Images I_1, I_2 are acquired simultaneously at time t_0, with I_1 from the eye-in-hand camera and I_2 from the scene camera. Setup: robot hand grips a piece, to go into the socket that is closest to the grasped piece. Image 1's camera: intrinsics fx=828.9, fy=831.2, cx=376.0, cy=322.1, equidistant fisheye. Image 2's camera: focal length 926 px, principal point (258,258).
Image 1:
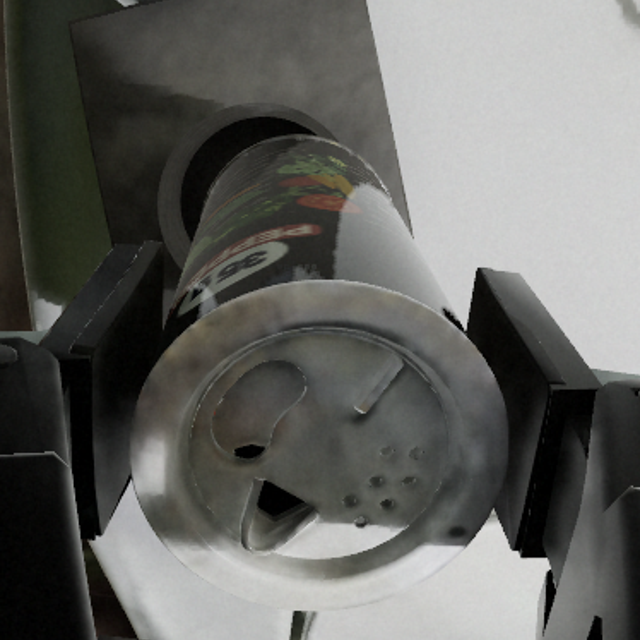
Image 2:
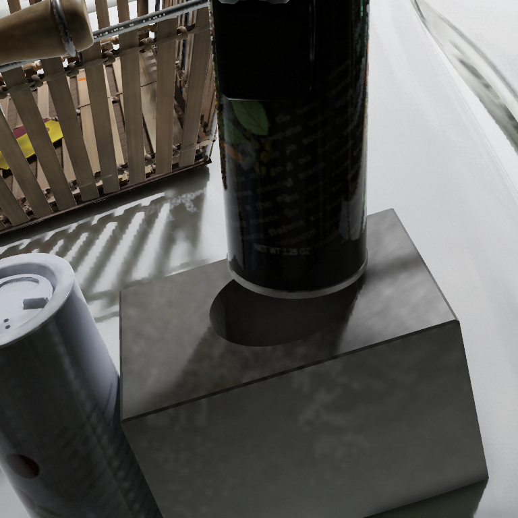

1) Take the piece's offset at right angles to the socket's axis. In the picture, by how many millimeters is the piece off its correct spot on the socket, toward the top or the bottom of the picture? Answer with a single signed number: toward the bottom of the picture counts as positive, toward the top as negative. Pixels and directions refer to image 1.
+6 mm
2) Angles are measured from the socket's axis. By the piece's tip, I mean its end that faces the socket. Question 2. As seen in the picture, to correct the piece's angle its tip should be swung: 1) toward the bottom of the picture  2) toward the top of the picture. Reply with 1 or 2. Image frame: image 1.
1
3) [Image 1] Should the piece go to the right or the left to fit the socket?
It should go to the left.
